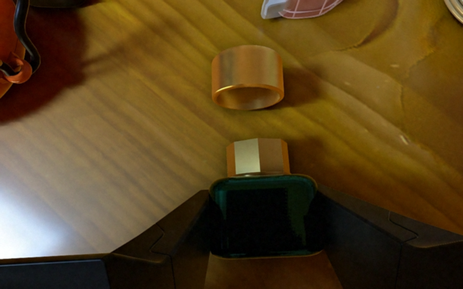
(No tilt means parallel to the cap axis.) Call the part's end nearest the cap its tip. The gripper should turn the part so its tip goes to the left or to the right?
So the tip goes to the right.

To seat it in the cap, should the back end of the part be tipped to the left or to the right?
left

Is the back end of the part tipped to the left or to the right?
right

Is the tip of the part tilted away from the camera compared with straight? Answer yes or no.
yes

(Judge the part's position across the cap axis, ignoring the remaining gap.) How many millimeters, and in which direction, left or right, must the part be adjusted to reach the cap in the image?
3.0 mm, left

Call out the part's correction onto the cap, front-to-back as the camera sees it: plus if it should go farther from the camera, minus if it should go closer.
-2.9 mm

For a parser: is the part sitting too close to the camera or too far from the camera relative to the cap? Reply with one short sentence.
It is too far from the camera.

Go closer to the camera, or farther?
Closer.
